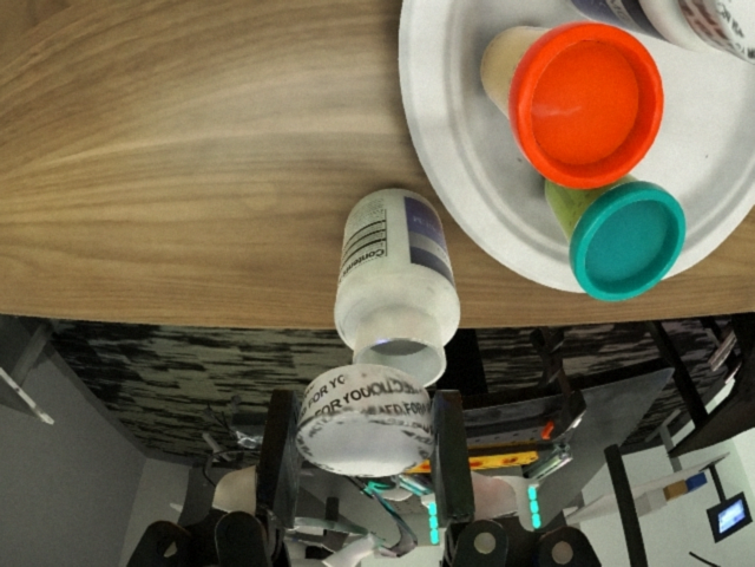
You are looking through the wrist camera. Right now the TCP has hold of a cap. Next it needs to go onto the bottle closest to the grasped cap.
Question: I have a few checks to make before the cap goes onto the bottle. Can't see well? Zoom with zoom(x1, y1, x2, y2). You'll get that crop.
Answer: zoom(260, 290, 520, 550)
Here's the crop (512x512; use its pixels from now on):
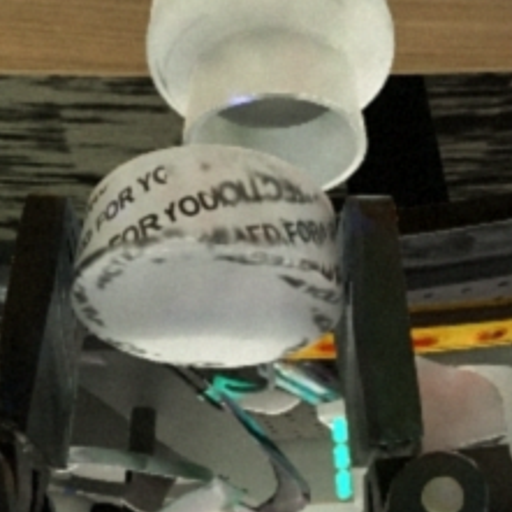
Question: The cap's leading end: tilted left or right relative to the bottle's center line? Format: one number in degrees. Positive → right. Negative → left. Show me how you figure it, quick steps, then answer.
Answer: Leading end at (210, 218)
10 mm back along its center line: (207, 272)
If it were straight, that would be at (209, 275)
The difference has a component of 0.8 px left
At about 6.78 px/mm, that's 0.8 / 6.78 = 0.1 mm
Its rear end leans asin(0.1 / 10) = 1° that way, so its leading end points right
Final answer: 1
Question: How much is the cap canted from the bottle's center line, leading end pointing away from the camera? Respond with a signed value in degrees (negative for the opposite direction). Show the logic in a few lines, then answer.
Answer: Leading end at (210, 218)
10 mm back along its center line: (207, 272)
If it were straight, that would be at (209, 275)
The difference has a component of 2.7 px closer to the camera
At about 2.92 px/mm, that's 2.7 / 2.92 = 0.9 mm
Its rear end leans asin(0.9 / 10) = 5° that way, so its leading end points farther from the camera
Final answer: 5
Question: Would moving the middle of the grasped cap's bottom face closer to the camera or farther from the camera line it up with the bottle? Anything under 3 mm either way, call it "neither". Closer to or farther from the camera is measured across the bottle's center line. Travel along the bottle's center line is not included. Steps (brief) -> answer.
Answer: Leading end at (210, 218), bottle at (274, 152)
Gap along the axis ≈ 12.3 mm
Pushed straight on, it lands at (212, 154)
Its miss has a component of 1.7 px farther from the camera
Scale that way ≈ 3.48 px/mm
Offset = 1.7 / 3.48 = 0.5 mm
Final answer: neither
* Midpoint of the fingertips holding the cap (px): (209, 222)
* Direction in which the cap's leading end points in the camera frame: [0.02, -0.59, 0.80]
